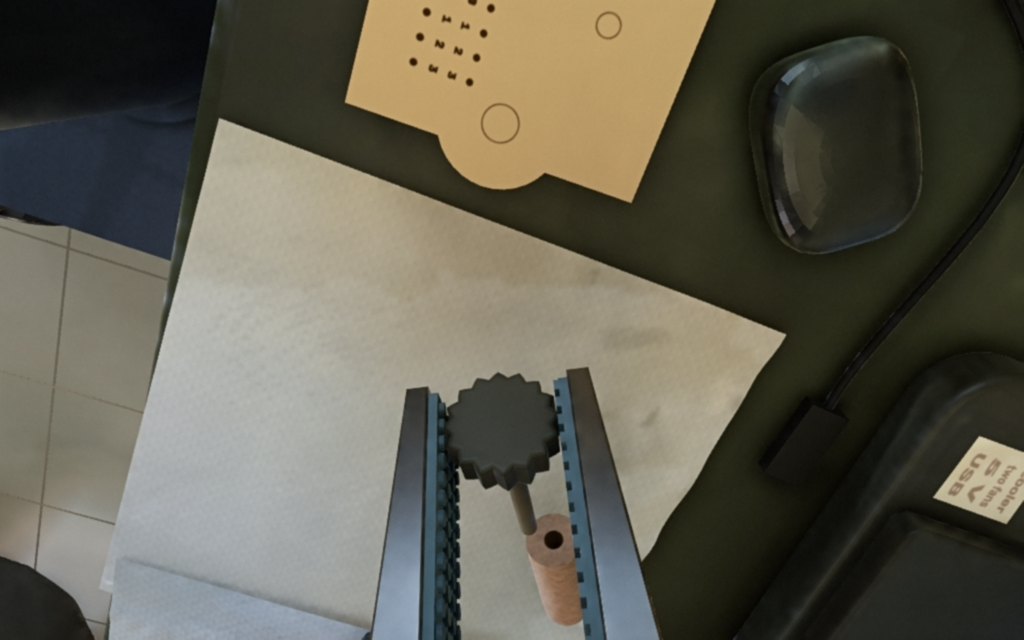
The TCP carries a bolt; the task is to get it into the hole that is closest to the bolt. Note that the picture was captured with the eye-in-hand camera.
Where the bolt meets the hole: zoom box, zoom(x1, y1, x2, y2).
zoom(470, 440, 630, 600)
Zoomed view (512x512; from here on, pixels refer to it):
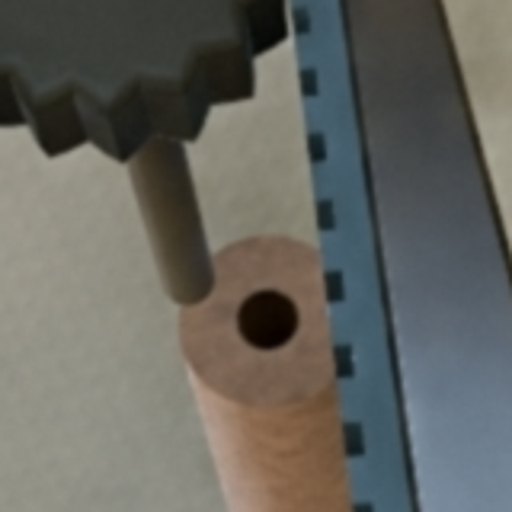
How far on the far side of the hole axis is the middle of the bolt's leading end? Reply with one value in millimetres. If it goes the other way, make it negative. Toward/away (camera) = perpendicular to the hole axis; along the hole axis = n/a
-5
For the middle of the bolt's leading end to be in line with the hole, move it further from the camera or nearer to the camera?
further
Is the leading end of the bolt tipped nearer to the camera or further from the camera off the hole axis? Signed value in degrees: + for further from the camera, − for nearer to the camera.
3
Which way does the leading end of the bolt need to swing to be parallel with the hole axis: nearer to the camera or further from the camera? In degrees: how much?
nearer, 3 deg
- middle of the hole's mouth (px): (267, 319)
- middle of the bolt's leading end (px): (188, 280)
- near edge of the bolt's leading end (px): (194, 307)
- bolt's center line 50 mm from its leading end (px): (116, 7)
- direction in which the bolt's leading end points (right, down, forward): [0.12, 0.62, 0.78]
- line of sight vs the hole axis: 23 deg
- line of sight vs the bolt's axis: 22 deg
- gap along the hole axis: 24 mm
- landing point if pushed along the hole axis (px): (217, 387)
